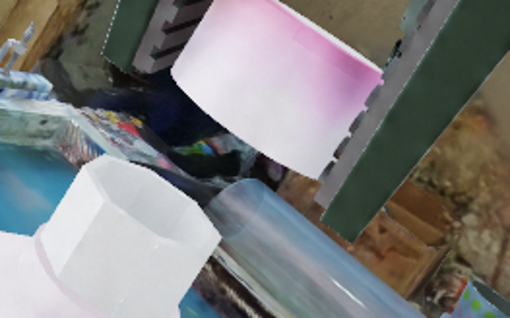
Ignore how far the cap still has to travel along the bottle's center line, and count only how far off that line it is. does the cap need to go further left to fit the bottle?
yes
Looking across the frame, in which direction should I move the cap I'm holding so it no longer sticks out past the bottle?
To the left.
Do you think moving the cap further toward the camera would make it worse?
No
